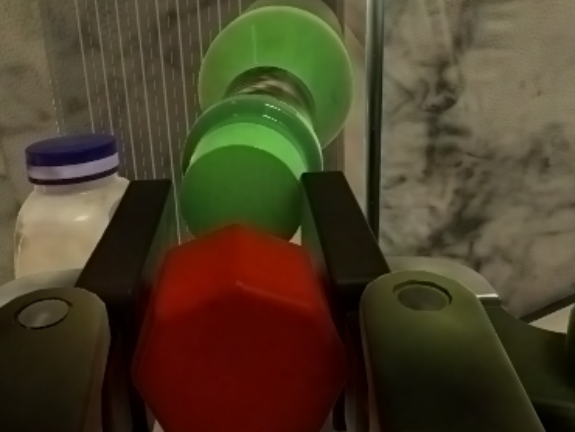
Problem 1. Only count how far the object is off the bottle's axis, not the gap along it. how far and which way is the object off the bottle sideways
3.8 mm right

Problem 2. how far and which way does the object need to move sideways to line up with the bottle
3.8 mm left

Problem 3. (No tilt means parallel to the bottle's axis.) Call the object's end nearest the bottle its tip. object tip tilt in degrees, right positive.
-7

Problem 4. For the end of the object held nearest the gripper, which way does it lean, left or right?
right

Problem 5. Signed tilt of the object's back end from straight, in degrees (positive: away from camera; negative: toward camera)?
-2°

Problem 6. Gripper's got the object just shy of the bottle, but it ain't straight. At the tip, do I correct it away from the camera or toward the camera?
Toward

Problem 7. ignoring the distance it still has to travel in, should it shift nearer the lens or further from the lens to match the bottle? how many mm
nearer the lens, 1.5 mm
